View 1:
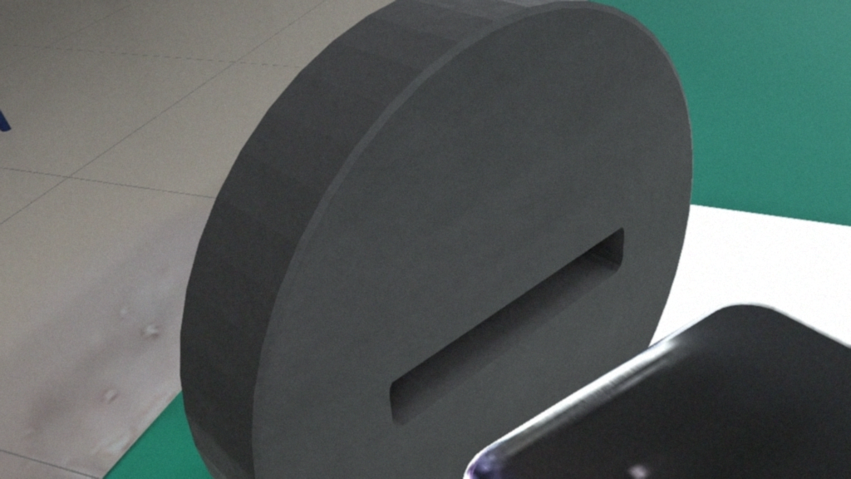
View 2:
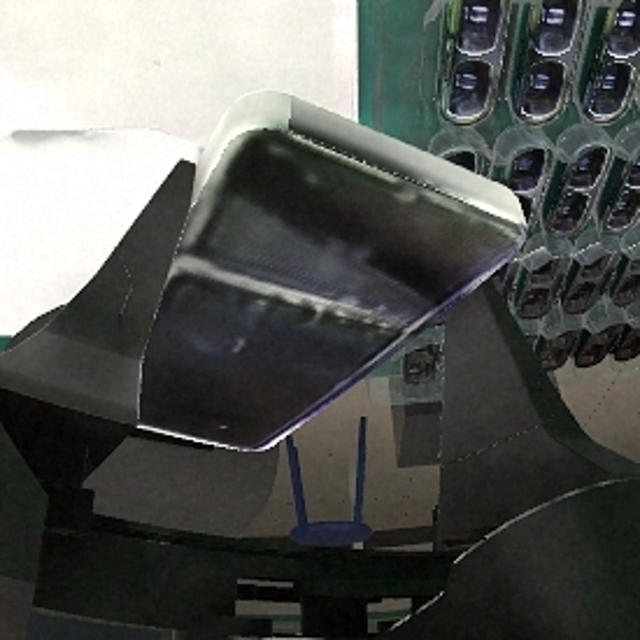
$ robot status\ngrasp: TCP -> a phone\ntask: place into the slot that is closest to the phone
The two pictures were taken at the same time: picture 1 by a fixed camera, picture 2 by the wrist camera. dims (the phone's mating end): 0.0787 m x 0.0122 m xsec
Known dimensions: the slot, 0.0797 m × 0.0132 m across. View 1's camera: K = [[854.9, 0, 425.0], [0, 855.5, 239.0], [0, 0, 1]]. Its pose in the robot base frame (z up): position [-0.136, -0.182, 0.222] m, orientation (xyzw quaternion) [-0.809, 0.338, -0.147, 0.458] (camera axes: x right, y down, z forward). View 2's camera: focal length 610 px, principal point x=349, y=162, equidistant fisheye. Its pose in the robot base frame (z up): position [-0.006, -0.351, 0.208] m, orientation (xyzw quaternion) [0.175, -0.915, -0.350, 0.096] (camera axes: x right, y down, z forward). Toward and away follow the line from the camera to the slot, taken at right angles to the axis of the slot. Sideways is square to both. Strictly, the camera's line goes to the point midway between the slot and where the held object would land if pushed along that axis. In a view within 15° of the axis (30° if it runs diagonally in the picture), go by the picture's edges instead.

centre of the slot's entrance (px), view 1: x=520, y=319
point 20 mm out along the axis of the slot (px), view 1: x=589, y=357
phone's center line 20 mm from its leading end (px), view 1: x=689, y=451
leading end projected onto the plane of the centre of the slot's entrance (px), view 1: x=470, y=314
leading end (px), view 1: x=604, y=391
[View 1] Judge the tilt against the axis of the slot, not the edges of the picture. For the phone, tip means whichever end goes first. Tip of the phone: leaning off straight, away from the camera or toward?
Away
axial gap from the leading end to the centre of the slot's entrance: 35.4 mm
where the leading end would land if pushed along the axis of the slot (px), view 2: x=163, y=450
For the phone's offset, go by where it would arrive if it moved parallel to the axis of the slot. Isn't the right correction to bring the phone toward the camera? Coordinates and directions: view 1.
No
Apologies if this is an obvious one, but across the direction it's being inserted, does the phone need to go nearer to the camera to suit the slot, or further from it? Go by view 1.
further
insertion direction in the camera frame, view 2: [-0.39, 0.69, 0.61]
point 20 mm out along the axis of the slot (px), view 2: x=137, y=408
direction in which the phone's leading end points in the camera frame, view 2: [-0.50, 0.64, 0.58]
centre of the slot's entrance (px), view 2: x=132, y=423
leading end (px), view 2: x=175, y=424
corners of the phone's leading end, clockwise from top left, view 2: x=97, y=391, x=252, y=428, x=251, y=452, x=93, y=416
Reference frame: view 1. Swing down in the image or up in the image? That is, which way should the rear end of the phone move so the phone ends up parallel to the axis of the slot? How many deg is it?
up, 4.8°
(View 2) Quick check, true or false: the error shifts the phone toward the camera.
True
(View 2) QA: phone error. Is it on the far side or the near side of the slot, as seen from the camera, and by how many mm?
Near side, 7.1 mm
